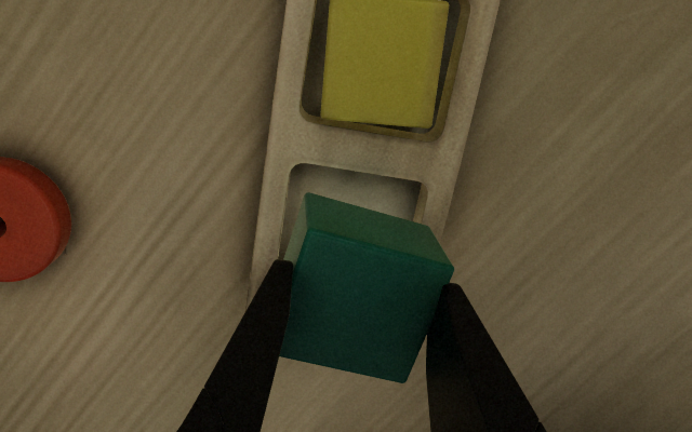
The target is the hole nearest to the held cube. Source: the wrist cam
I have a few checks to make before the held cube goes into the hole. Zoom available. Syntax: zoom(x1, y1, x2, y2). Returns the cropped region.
zoom(190, 50, 520, 380)
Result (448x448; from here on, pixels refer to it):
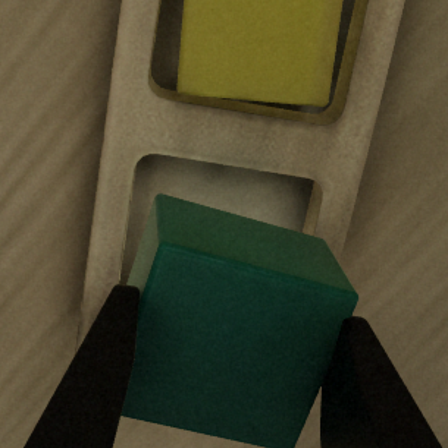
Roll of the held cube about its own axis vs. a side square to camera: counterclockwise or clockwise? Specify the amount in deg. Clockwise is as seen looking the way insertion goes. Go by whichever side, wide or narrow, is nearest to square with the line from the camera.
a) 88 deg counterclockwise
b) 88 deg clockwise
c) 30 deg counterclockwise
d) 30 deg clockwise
d
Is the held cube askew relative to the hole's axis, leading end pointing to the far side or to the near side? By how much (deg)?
near side, 2 deg
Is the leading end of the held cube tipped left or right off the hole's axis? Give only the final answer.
left
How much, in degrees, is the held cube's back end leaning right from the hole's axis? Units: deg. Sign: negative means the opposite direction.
4
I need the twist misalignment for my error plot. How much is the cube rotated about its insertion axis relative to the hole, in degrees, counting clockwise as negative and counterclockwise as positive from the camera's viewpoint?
-8°
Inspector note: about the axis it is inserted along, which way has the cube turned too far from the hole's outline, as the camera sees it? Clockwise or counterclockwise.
clockwise
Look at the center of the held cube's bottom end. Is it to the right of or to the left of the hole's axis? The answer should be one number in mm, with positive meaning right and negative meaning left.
-0.6
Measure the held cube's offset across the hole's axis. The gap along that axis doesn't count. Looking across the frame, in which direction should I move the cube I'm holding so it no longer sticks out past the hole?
To the right.
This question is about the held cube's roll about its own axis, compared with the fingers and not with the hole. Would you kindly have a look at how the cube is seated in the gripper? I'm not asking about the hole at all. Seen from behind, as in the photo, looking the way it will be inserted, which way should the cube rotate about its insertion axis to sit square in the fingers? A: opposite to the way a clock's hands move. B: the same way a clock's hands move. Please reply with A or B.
A
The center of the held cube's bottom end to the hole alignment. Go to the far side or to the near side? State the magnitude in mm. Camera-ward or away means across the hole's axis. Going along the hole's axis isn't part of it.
far side, 0.1 mm
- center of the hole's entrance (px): (216, 253)
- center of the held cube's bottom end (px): (216, 289)
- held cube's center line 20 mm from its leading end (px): (228, 342)
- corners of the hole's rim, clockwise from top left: (136, 150), (326, 181), (288, 347), (111, 321)
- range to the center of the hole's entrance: 16.6 cm
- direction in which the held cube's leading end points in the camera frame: [-0.09, -0.36, 0.93]
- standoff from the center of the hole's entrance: 19.3 mm
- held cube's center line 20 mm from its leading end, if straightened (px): (220, 338)
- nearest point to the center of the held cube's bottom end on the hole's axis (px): (219, 289)
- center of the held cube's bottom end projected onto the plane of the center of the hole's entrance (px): (213, 253)
